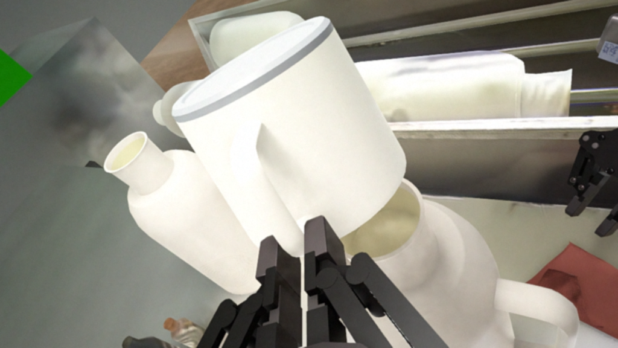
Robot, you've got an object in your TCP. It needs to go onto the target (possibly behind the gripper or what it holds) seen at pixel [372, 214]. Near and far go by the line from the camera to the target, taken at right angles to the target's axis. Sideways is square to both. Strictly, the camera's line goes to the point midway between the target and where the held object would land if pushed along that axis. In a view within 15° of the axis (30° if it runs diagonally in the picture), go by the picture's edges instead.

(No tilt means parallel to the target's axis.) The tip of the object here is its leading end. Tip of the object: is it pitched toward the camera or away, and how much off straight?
Toward, 18°
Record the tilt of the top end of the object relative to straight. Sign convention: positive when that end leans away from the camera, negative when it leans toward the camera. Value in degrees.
18°
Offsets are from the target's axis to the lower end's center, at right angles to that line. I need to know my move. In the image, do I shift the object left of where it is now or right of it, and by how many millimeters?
Right of it, 15.6 mm
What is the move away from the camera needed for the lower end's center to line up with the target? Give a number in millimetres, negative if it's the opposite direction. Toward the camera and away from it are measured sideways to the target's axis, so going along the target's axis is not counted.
1.0
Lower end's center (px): (323, 188)
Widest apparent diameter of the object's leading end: 174 px
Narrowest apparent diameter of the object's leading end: 85 px
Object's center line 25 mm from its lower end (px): (300, 151)
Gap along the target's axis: 43.9 mm
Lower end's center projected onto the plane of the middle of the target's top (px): (351, 229)
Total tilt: 18°
